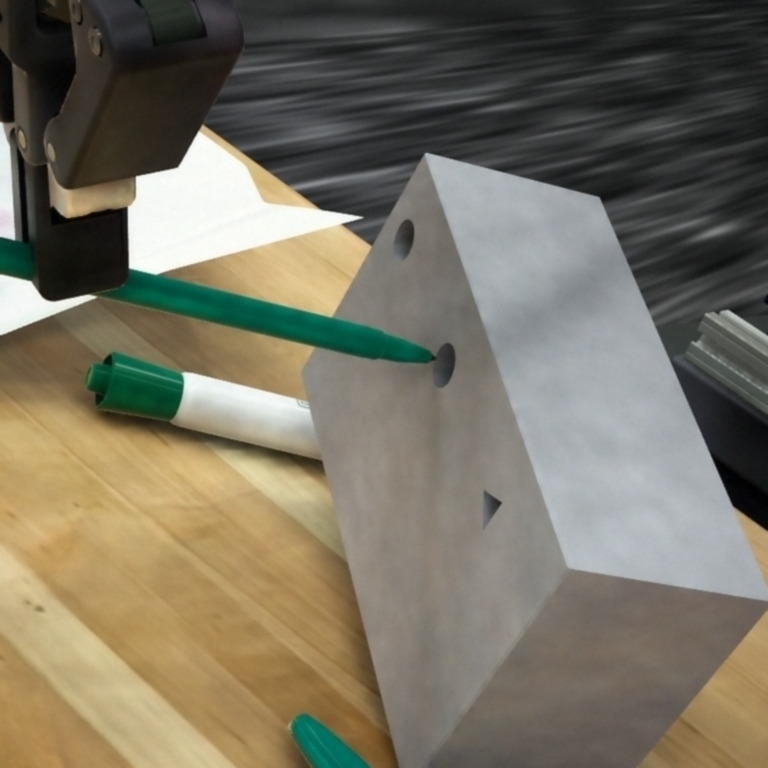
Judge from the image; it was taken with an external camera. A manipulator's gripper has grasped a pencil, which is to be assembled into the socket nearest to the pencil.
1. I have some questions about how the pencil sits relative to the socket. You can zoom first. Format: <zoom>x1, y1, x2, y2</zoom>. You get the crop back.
<zoom>310, 250, 500, 440</zoom>
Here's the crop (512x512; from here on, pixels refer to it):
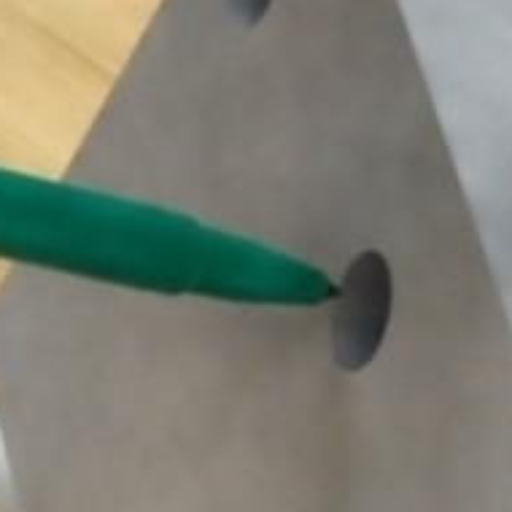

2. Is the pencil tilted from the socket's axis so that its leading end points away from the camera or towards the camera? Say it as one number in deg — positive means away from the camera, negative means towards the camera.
14

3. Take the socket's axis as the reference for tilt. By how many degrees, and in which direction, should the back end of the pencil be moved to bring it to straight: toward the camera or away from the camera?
14°, away from the camera

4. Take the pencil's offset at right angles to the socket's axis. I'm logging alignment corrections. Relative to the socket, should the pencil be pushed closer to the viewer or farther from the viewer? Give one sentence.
It should be pushed closer to the viewer.
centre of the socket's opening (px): (361, 311)
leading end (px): (340, 293)
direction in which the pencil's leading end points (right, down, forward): [0.75, 0.17, 0.64]
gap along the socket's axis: 0.2 mm
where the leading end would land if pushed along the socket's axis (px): (342, 294)
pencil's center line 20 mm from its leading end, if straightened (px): (161, 256)
